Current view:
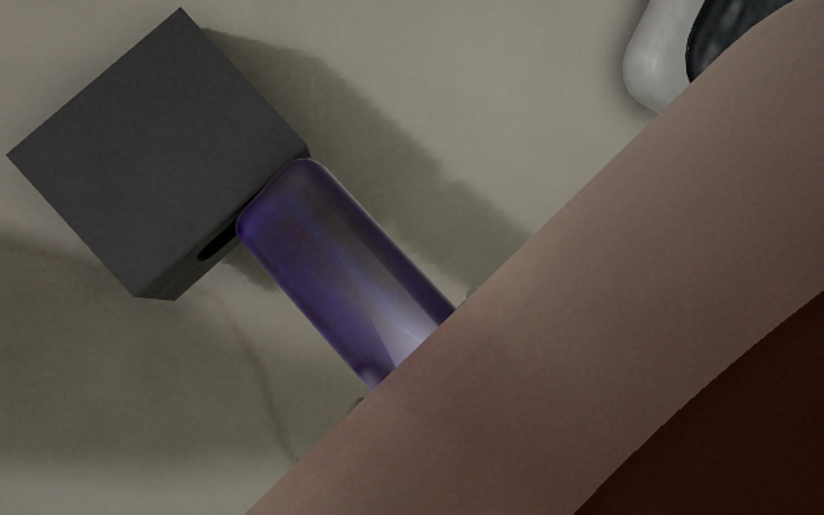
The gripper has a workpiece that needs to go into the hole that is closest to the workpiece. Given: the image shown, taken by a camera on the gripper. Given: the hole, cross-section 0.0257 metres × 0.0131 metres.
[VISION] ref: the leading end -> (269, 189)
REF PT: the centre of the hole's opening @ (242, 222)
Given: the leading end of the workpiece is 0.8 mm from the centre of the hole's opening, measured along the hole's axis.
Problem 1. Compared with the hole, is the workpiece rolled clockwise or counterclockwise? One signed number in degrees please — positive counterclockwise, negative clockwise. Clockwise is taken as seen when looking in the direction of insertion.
14

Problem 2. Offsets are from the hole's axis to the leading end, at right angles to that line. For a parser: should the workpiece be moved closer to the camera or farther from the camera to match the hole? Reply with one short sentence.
It should be moved farther from the camera.

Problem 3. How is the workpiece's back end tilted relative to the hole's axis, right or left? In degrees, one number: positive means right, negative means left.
-1

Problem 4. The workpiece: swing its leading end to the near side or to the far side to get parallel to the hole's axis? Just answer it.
Near side

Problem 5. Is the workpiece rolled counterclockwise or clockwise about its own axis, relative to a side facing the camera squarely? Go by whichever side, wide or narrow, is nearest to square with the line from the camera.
Counterclockwise

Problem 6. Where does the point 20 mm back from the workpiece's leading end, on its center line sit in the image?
(329, 256)

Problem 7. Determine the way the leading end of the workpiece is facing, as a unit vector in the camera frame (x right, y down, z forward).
[-0.66, -0.71, 0.22]

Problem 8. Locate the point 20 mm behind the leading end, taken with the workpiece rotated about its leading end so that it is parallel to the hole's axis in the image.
(332, 258)

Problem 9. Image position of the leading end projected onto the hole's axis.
(244, 224)

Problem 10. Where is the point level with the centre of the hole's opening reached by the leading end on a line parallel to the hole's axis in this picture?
(266, 186)
